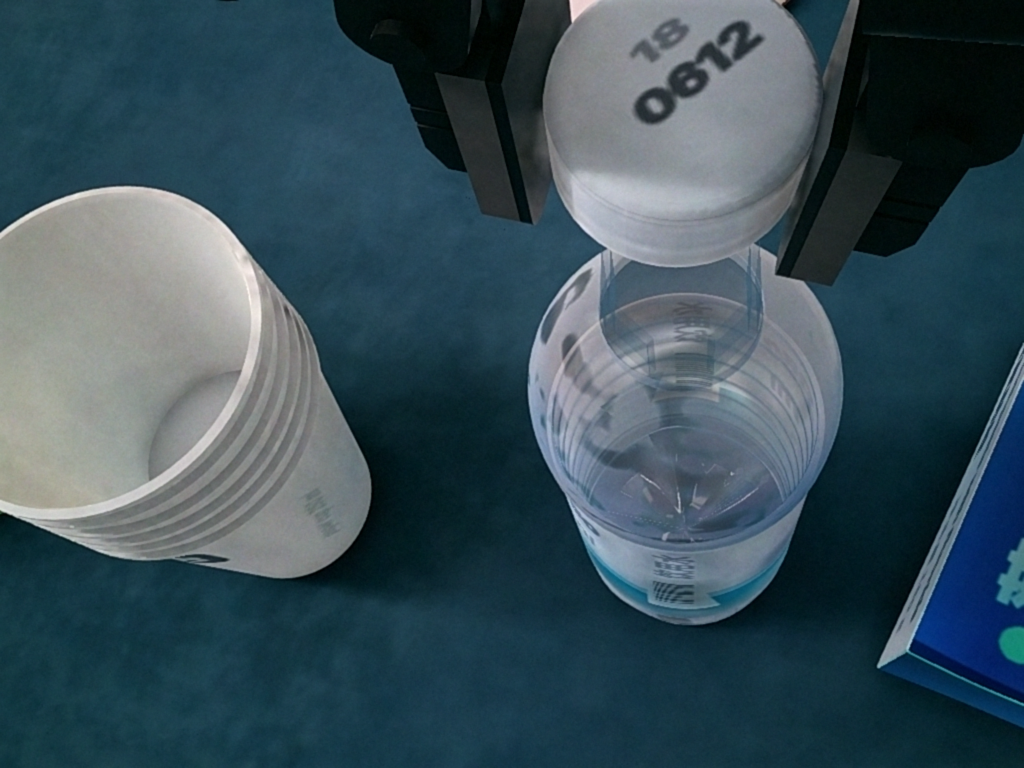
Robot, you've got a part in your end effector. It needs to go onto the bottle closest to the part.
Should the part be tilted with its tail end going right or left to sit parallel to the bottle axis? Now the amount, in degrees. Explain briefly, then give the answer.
Leading end at [675, 153]
10 mm back along its center line: [679, 114]
If it were straight, that would be at [674, 105]
The difference has a component of 4.8 px right
At about 8.88 px/mm, that's 4.8 / 8.88 = 0.5 mm
Its tail end leans asin(0.5 / 10) = 3° that way, so its leading end points left
Answer: Left, 3°
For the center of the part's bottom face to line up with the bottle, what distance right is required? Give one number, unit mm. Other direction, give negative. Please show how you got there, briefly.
Leading end at [675, 153], bottle at [679, 271]
Gap along the axis ≈ 30.8 mm
Pushed straight on, it lands at [678, 269]
Its miss has a component of 0.8 px left
Scale that way ≈ 6.83 px/mm
Offset = 0.8 / 6.83 = 0.1 mm
Answer: 0.1
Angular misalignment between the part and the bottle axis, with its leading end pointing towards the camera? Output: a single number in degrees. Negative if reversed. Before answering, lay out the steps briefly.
If it were straight, the part would be seen about 33° from end-on
It's seen about 26° from end-on
Its tail end leans 33 - 26 = 7° towards the camera, so its leading end points away from the camera
Answer: -7
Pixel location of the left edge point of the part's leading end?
[551, 157]
